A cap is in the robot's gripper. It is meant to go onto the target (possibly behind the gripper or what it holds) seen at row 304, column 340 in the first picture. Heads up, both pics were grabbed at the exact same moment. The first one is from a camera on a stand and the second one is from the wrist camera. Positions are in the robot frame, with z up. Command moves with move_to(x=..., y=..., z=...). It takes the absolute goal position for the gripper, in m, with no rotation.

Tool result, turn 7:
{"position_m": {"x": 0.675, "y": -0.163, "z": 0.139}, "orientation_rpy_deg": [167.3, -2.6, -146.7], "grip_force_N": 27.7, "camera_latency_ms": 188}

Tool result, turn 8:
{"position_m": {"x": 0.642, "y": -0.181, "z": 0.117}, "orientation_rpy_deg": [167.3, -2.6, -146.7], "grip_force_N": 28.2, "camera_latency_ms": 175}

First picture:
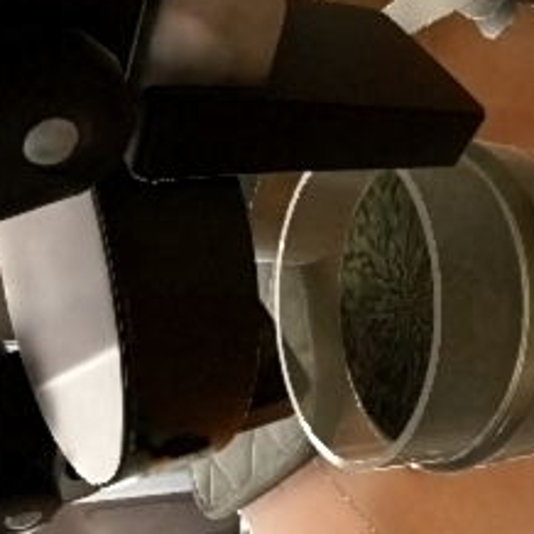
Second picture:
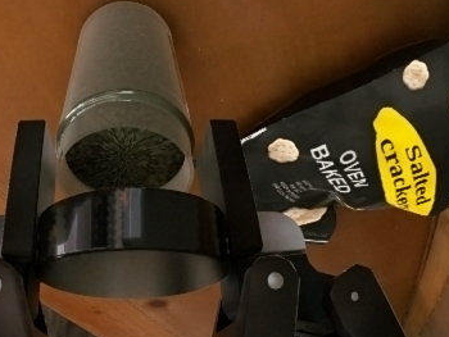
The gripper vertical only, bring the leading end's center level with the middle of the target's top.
move_to(x=0.642, y=-0.181, z=0.094)
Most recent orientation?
[167.3, -2.6, -146.7]
